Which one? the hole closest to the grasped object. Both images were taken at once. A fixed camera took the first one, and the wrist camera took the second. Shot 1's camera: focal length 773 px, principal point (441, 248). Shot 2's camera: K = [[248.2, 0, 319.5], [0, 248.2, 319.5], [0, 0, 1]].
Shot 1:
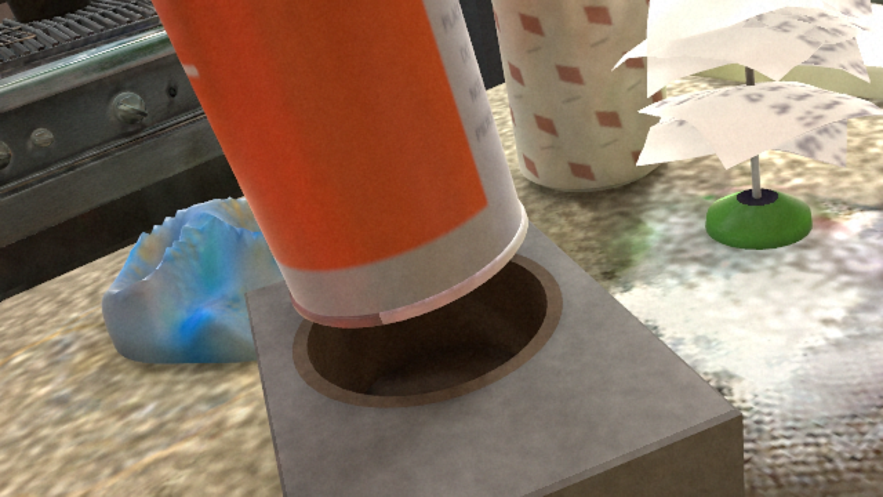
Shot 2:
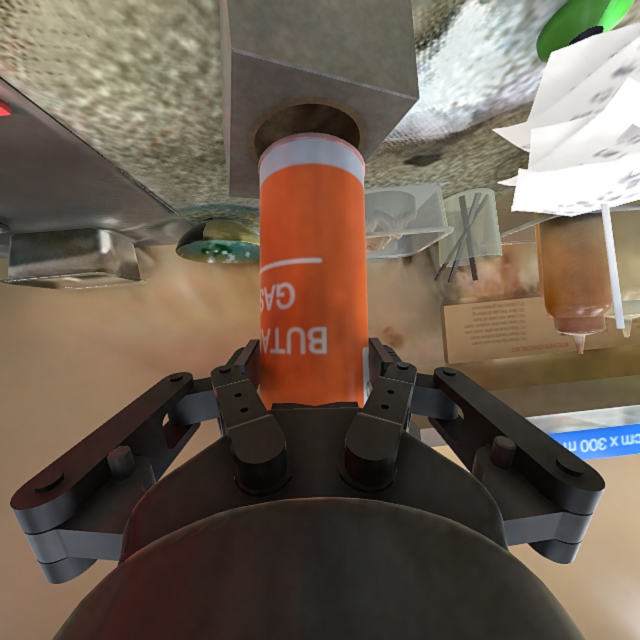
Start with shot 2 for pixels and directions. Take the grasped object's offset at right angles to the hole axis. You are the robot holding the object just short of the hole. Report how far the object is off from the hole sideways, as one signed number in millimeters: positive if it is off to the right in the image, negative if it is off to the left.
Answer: +1 mm
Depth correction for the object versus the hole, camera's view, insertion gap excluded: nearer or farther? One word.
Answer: farther
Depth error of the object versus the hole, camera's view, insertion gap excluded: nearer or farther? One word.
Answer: nearer
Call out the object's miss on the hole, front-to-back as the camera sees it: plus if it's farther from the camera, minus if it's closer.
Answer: -3 mm
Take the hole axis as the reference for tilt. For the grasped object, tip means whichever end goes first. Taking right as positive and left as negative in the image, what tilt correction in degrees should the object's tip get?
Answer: -4.4°
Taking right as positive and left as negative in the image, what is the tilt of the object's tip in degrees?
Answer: 4.4°
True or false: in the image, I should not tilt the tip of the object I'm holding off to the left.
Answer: False
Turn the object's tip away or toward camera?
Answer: toward
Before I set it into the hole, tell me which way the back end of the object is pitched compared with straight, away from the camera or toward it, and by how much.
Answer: Toward the camera by 4.8°
